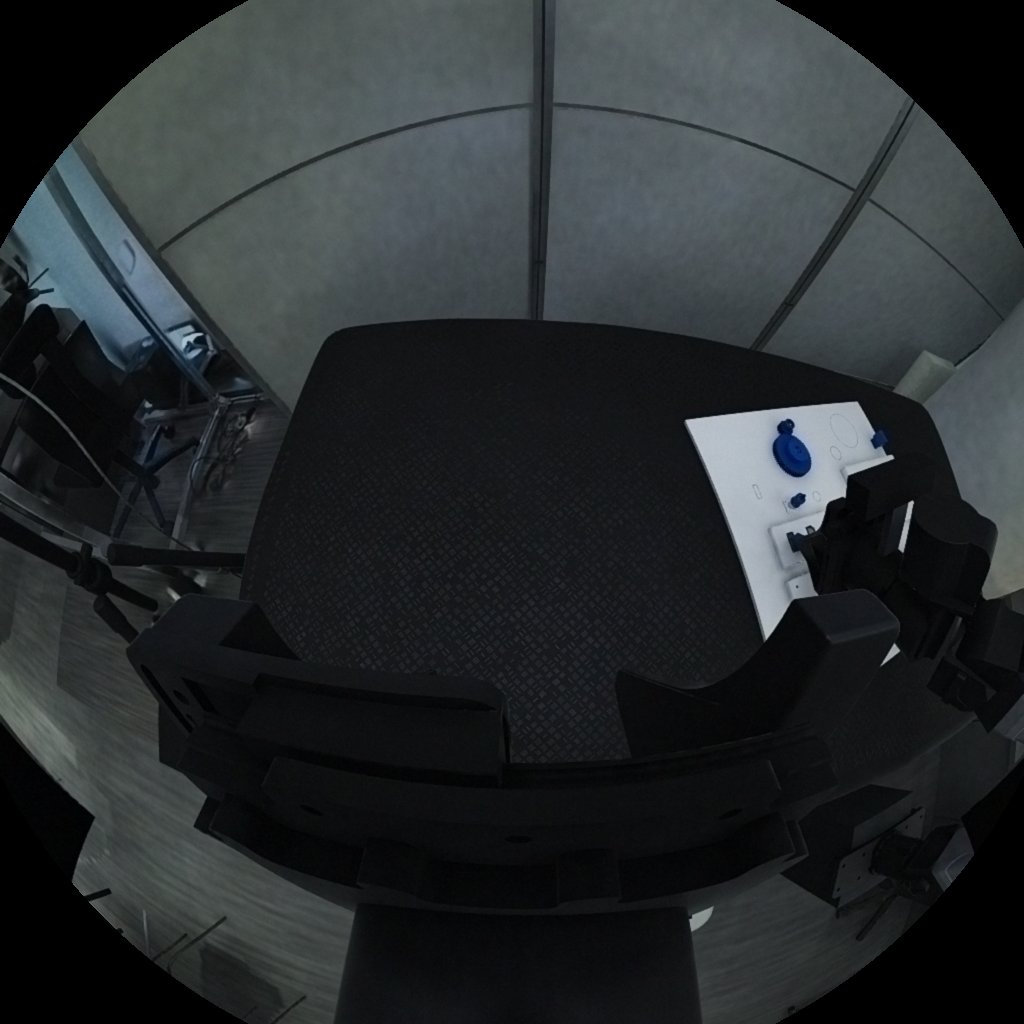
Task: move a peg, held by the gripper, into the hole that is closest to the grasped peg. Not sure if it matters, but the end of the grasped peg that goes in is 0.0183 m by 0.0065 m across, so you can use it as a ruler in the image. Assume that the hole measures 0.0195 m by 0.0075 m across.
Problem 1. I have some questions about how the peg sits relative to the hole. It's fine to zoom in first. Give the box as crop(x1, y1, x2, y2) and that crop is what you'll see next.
crop(740, 490, 840, 590)
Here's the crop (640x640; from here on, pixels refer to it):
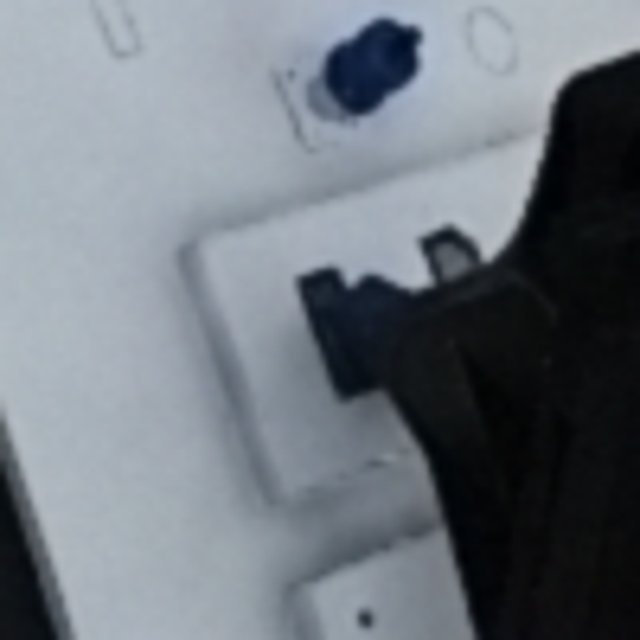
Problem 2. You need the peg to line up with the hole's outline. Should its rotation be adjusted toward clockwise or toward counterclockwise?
It should be adjusted toward clockwise.
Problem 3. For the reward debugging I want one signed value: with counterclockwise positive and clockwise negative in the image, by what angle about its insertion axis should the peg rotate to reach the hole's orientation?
-23°
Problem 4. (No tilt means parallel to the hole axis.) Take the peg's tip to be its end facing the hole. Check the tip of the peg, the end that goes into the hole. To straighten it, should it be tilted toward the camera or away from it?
Toward the camera
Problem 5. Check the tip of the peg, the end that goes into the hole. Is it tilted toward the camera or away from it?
Away from it
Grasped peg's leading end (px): (352, 338)
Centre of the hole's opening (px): (338, 332)
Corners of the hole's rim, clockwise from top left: (307, 288), (333, 279), (369, 376), (342, 386)
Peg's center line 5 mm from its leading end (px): (365, 337)
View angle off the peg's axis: 31°
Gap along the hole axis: 3 mm
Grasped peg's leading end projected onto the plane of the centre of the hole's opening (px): (342, 343)
